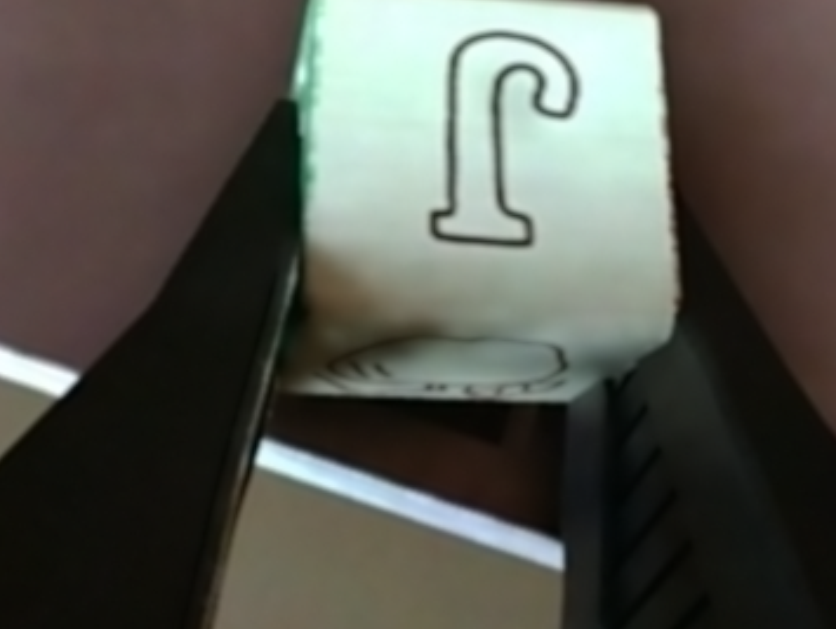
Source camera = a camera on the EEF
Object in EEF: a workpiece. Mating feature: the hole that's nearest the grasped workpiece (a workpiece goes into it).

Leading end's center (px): [430, 248]
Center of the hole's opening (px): [424, 257]
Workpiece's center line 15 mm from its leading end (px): [459, 201]
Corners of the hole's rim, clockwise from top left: [331, 77], [602, 172], [525, 455], [226, 352]
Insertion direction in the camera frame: [-0.14, 0.39, 0.91]
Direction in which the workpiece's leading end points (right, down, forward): [-0.20, 0.45, 0.87]
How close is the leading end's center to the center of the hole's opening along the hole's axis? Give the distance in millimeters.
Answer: Unclear from nearly end-on: probably 1 to 16 mm. A side view would settle it.
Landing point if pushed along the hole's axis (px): [425, 256]
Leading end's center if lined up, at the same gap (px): [428, 249]
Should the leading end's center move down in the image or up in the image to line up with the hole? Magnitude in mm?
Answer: 0.1 mm down
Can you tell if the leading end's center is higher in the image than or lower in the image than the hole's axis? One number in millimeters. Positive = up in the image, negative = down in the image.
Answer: 0.1
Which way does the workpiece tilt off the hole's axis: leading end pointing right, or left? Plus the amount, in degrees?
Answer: 3° left
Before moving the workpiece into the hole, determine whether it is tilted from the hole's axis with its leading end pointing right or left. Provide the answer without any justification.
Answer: Left
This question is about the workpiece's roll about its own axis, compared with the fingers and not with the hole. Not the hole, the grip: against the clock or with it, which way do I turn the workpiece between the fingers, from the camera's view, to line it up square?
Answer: with
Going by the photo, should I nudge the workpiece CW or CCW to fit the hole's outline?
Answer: Nudge it 17° CW.
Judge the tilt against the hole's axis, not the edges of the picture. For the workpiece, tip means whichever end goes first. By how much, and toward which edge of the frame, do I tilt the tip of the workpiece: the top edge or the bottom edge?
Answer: 4° toward the top edge
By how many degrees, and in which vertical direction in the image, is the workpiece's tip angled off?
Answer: 4° down
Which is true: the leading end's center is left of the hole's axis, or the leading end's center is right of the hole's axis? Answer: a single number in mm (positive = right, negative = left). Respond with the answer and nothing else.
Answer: 0.1
